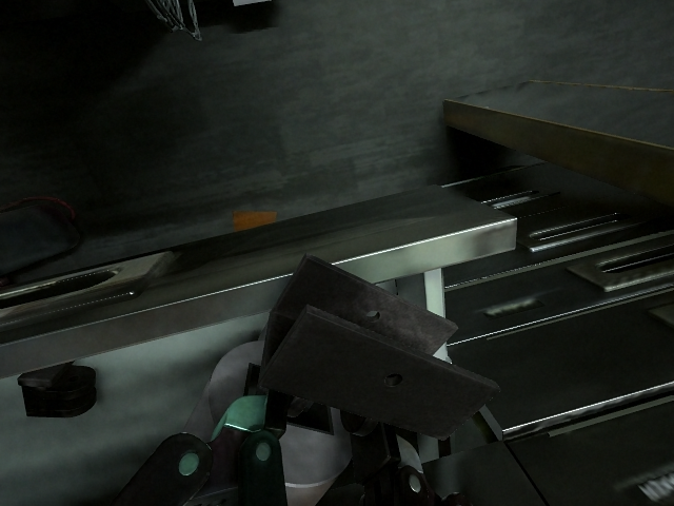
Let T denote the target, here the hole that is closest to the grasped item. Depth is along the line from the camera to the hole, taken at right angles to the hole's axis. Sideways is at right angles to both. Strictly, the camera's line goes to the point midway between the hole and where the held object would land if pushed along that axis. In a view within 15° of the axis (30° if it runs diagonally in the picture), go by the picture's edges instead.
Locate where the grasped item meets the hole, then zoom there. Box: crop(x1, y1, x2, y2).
crop(170, 206, 470, 506)
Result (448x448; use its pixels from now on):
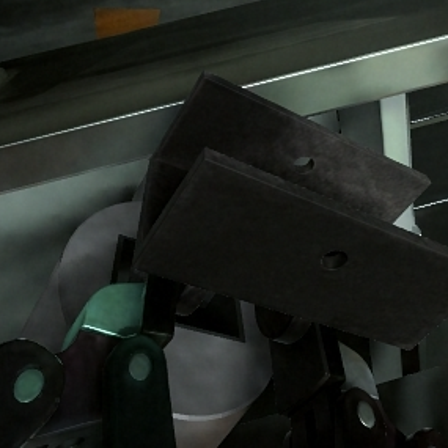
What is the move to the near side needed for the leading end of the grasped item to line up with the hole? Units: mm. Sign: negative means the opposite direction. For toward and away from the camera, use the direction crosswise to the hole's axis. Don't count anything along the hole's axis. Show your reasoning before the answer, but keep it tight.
Leading end at (216, 304), hole at (179, 286)
Gap along the axis ≈ 19.1 mm
Pushed straight in, it lands at (186, 347)
Its miss has a component of 43.1 px to the near side
Scale that way ≈ 2.56 px/mm
Offset = 43.1 / 2.56 = 16.8 mm
Answer: -16.8
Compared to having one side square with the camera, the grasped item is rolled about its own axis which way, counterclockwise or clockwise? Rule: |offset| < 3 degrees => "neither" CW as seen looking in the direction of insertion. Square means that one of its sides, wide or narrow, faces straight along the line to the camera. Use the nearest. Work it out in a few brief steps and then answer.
Across its leading end, its midline runs from (157, 287) to (270, 319)
Square to the camera, that would run from (171, 258) to (266, 354)
So it's rolled about 36° counterclockwise
Answer: counterclockwise
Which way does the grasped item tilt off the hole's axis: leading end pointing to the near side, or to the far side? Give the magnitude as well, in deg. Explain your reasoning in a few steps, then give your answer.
Leading end at (216, 304)
50 mm back along its center line: (316, 178)
If it were straight, that would be at (311, 169)
The difference has a component of 4.5 px to the near side
At about 1.62 px/mm, that's 4.5 / 1.62 = 2.8 mm
Its back end leans asin(2.8 / 50) = 3° that way, so its leading end points to the far side
Answer: far side, 3 degrees
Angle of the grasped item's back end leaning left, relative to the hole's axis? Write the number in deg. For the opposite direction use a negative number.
-2
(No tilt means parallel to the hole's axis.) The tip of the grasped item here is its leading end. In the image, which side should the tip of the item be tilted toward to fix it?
Right
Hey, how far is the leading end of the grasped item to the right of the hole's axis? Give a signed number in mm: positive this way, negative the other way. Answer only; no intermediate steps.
+12.3
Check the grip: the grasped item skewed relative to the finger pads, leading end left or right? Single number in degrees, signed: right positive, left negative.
-1
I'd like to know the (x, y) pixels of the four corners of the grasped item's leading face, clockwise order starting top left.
(159, 268), (268, 301), (273, 339), (155, 307)
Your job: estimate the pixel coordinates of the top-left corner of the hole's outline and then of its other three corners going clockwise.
(123, 238), (231, 270), (240, 338), (112, 307)
